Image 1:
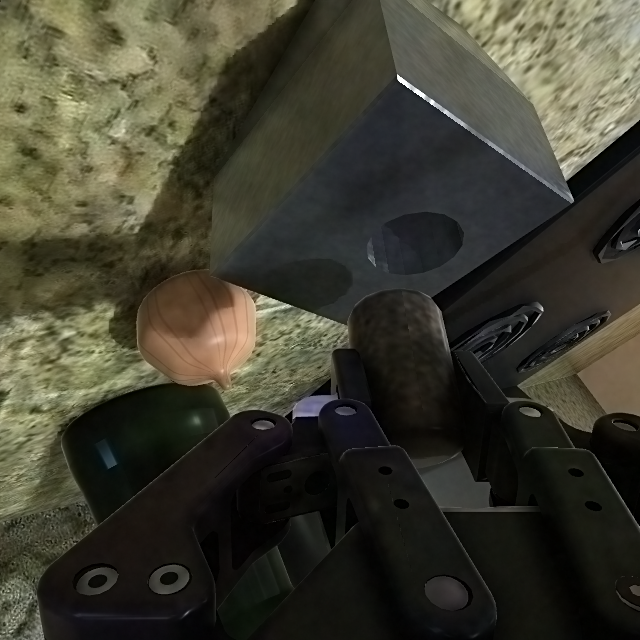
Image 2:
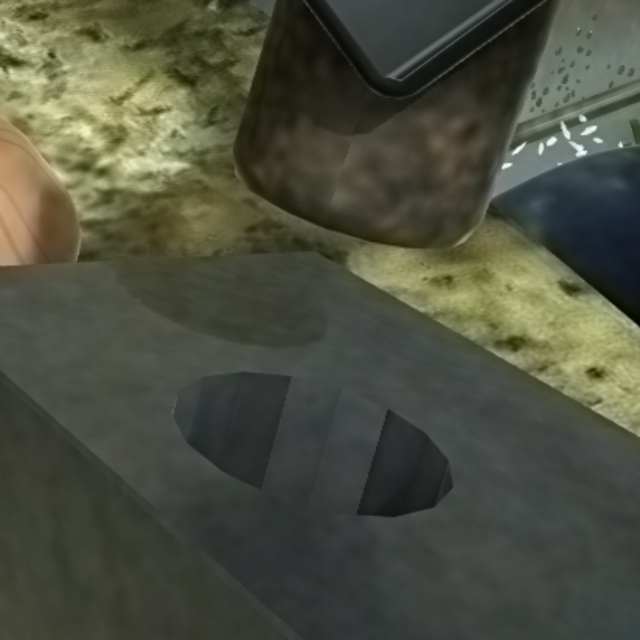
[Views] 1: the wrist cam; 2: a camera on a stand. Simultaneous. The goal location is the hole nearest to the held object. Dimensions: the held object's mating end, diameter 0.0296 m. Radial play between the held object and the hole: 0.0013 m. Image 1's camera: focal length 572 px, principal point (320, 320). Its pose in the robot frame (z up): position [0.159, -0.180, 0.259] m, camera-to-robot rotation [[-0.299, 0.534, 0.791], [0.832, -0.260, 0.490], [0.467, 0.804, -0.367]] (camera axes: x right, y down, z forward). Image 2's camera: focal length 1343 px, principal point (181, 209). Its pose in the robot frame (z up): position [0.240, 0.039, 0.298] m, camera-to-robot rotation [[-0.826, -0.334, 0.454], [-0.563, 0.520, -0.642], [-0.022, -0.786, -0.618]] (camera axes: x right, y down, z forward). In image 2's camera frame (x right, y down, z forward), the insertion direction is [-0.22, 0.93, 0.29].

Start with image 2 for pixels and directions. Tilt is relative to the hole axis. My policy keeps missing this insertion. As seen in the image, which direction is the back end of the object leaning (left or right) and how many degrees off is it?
Right, 2 degrees
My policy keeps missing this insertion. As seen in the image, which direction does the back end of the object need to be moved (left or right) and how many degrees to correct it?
Left, 2 degrees
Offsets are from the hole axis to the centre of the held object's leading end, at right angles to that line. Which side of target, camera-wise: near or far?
Far.
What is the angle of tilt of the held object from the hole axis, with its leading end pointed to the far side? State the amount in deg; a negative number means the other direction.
-1
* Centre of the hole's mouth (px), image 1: (414, 245)
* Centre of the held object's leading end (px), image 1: (392, 311)
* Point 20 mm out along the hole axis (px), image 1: (424, 293)
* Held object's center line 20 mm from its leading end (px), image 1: (400, 365)
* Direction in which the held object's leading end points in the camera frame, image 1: [-0.04, -0.82, 0.57]
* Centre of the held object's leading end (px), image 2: (346, 212)
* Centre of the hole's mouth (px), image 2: (313, 438)
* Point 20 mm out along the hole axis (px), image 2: (358, 274)
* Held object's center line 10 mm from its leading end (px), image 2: (372, 130)
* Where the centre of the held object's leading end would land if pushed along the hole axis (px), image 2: (296, 394)
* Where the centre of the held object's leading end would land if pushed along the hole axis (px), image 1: (383, 254)
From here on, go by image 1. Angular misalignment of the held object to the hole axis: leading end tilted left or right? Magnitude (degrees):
Right, 1 degree
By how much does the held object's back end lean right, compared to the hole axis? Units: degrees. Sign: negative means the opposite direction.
-1
